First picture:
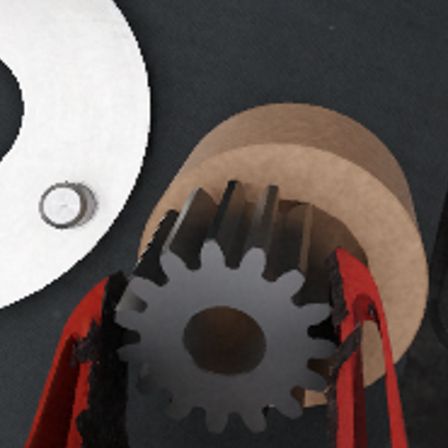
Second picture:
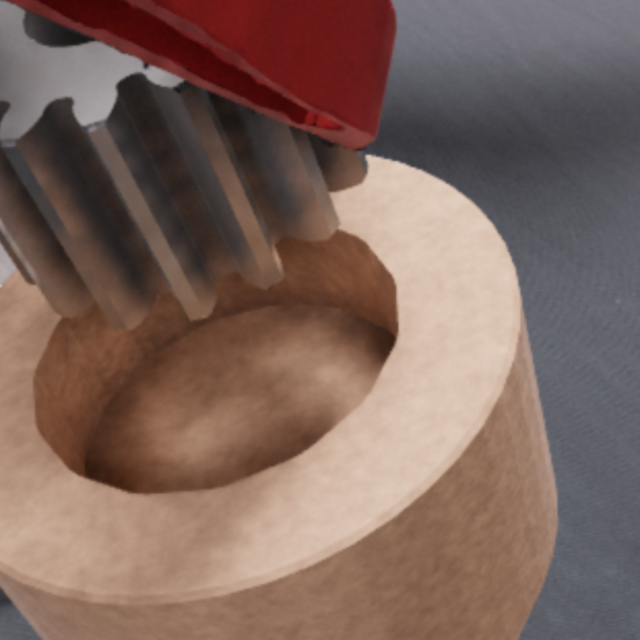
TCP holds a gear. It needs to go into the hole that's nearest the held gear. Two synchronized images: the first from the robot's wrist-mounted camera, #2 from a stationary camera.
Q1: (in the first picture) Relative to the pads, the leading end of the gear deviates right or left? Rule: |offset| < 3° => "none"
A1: none
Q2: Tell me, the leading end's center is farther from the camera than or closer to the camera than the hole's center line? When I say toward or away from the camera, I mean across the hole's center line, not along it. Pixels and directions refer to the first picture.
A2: closer
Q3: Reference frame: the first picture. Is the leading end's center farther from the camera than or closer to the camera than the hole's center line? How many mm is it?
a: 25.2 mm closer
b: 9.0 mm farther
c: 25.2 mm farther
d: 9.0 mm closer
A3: d
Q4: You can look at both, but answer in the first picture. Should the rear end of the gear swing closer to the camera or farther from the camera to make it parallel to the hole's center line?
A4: closer
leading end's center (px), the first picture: (245, 265)
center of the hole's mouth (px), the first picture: (280, 282)
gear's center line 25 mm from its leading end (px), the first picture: (224, 340)
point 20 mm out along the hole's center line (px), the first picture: (271, 332)
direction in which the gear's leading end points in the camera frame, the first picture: [0.08, -0.27, 0.96]
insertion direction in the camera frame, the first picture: [0.07, -0.21, 0.97]
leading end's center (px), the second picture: (191, 192)
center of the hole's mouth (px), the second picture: (211, 342)
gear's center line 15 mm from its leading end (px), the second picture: (138, 84)
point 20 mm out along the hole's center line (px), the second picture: (150, 206)
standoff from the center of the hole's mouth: 11.7 mm
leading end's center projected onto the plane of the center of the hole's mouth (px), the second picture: (223, 268)
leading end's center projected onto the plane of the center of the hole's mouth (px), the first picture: (252, 241)
